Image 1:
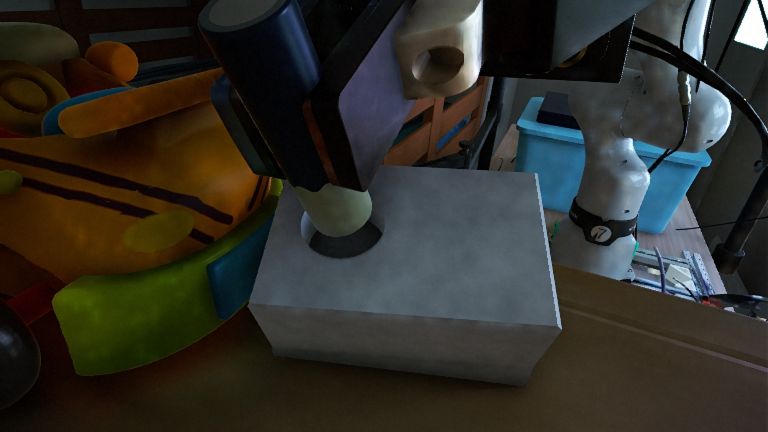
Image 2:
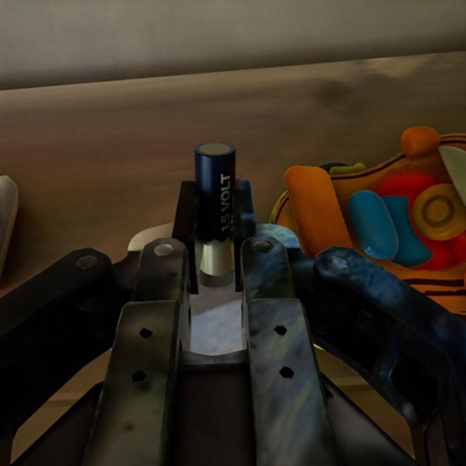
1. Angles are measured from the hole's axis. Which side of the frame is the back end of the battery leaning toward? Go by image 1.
Left
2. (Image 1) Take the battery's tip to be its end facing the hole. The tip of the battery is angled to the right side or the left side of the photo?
It is angled to the right side.
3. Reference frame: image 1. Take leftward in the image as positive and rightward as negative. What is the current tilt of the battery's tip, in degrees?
-11°
